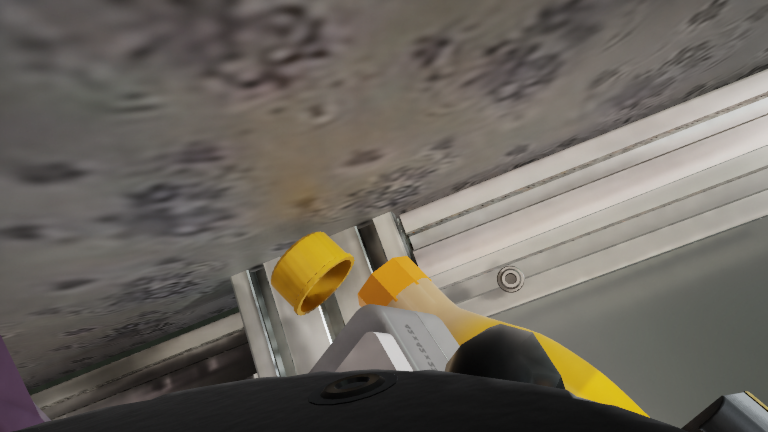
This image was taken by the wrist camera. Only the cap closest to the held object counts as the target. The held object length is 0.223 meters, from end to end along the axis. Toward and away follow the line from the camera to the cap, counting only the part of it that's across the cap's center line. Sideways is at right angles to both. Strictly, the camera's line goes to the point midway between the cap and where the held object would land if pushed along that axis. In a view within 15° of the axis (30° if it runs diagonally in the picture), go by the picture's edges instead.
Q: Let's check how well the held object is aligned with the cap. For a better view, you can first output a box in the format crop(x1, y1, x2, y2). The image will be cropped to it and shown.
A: crop(220, 190, 450, 420)
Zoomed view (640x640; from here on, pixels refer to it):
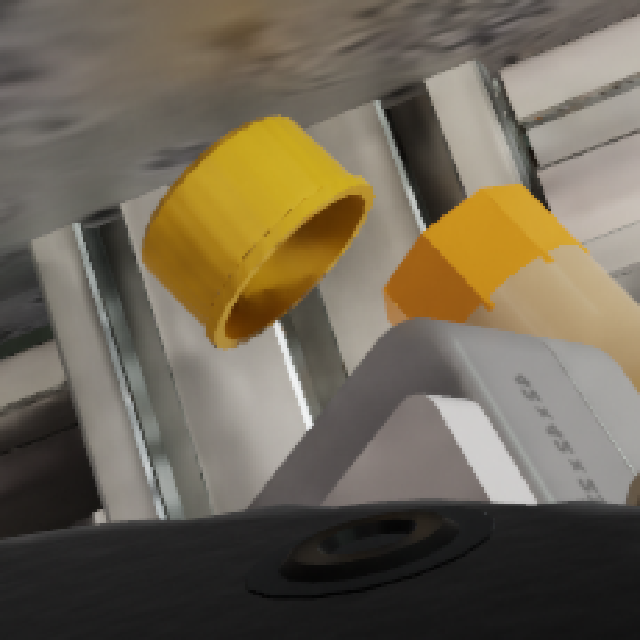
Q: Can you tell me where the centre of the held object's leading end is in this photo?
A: (453, 250)
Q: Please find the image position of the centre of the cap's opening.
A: (296, 267)
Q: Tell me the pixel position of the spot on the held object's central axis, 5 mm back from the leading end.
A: (476, 275)
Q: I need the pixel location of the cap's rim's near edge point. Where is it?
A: (273, 251)
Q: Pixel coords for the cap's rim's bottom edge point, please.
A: (228, 339)
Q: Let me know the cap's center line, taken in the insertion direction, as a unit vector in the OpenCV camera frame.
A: [-0.72, -0.63, 0.27]
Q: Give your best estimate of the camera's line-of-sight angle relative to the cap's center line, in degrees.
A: 75°
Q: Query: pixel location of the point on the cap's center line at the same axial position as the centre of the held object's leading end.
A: (376, 345)
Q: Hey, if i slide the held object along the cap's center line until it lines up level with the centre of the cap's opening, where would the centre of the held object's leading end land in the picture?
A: (370, 174)
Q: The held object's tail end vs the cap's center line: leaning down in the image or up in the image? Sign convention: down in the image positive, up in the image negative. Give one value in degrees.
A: +5
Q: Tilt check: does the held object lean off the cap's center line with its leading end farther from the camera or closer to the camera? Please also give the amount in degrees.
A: Farther, 9°
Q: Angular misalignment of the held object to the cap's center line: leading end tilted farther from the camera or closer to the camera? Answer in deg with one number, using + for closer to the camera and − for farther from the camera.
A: -9
